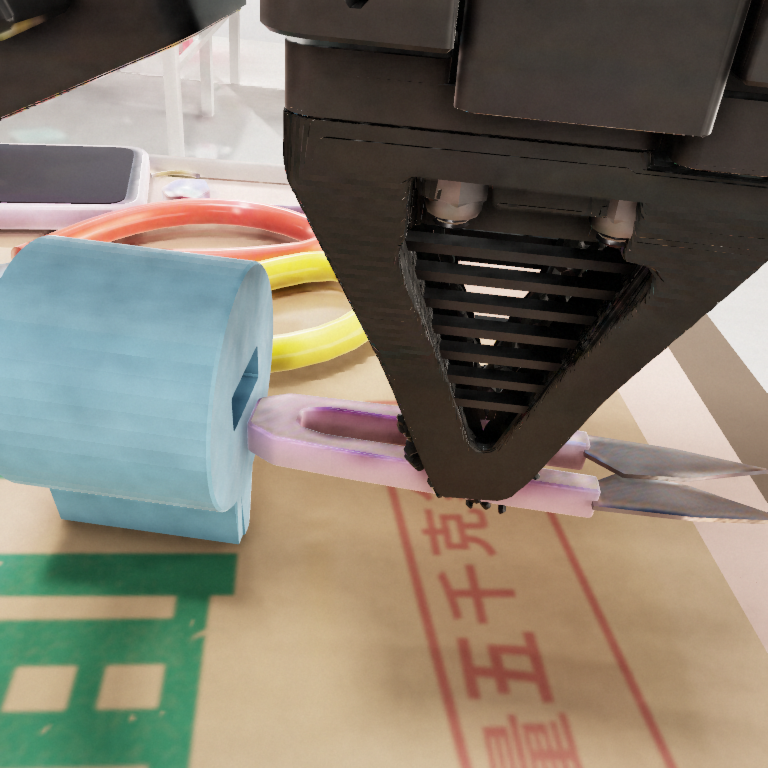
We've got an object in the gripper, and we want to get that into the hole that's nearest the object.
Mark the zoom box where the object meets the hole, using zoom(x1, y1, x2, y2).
zoom(190, 300, 450, 560)
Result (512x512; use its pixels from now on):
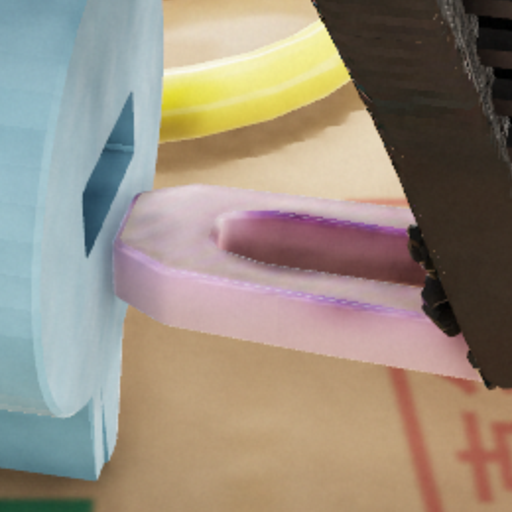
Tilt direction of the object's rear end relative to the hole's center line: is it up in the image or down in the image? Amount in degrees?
0°
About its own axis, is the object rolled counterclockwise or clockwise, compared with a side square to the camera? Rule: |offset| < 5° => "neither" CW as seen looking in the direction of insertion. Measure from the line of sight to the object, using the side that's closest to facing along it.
Counterclockwise
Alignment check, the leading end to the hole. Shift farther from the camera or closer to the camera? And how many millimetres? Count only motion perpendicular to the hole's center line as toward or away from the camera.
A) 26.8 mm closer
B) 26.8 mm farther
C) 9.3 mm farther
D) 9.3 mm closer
D
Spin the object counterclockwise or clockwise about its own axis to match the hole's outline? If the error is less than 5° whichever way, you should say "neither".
neither
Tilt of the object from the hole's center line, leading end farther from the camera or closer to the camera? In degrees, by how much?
1° closer
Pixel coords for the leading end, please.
(122, 243)
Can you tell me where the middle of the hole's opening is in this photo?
(110, 171)
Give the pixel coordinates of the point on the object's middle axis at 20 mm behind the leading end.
(312, 271)
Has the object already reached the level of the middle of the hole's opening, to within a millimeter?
Yes
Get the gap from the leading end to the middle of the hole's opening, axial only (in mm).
0.4
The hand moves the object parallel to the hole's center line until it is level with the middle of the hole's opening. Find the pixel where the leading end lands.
(118, 243)
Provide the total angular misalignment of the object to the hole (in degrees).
1
